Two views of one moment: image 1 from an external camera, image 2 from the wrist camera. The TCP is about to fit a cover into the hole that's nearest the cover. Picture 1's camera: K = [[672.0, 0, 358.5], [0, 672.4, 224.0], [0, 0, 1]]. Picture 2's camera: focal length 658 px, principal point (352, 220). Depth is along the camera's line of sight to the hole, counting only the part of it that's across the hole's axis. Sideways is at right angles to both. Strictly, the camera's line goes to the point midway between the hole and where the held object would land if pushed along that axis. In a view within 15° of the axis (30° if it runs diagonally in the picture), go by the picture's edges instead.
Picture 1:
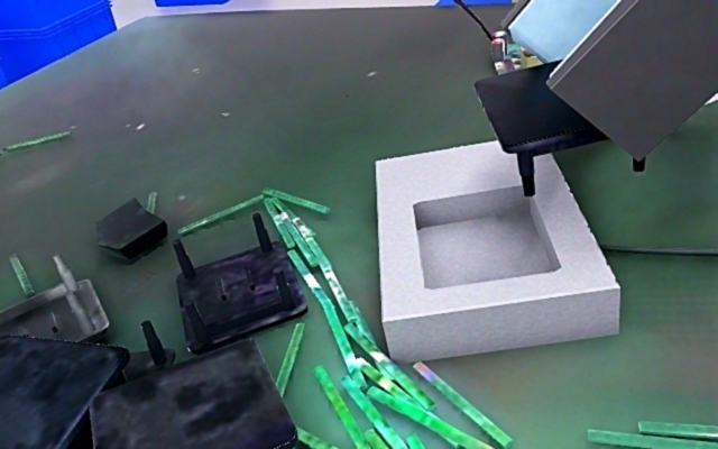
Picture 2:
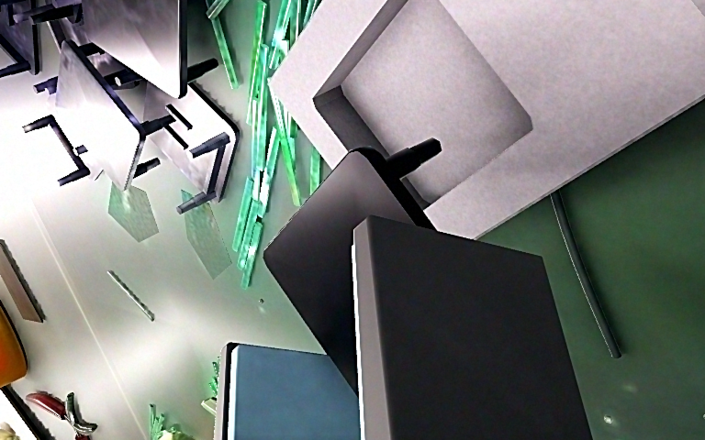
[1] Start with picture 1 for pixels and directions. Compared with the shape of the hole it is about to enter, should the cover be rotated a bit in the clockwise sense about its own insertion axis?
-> Yes
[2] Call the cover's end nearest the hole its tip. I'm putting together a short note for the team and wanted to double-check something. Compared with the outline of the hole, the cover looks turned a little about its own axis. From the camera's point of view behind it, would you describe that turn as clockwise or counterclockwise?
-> Counterclockwise
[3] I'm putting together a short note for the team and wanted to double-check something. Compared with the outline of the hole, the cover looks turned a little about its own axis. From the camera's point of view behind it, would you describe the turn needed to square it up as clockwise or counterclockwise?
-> Clockwise
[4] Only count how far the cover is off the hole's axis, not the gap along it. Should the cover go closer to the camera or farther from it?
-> Closer
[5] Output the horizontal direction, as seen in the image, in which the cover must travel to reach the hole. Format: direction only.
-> left
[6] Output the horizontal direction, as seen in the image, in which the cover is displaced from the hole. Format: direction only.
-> right
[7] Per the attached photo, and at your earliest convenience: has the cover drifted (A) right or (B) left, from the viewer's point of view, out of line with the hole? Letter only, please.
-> A
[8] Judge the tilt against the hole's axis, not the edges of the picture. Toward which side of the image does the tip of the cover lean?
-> Right
